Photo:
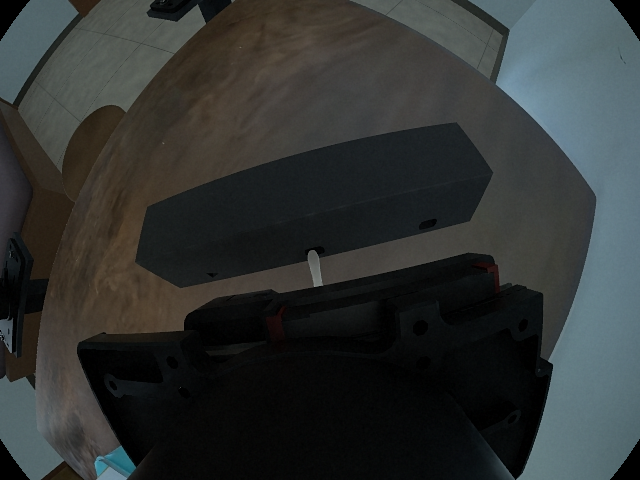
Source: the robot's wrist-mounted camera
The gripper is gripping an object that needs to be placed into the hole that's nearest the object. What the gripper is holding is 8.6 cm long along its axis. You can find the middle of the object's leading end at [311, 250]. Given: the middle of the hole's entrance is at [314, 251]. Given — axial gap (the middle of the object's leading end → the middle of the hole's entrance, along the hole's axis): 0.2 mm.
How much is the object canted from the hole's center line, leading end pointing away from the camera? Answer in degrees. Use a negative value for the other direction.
-5
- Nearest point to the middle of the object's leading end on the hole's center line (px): [314, 251]
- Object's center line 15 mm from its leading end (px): [316, 275]
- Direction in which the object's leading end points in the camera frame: [-0.18, -0.89, 0.41]
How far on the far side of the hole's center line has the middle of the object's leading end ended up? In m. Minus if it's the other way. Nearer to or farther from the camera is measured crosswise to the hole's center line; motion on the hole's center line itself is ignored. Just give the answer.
-0.0016
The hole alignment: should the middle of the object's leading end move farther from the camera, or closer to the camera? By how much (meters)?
Farther, 0.0016 m
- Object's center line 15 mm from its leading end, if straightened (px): [315, 274]
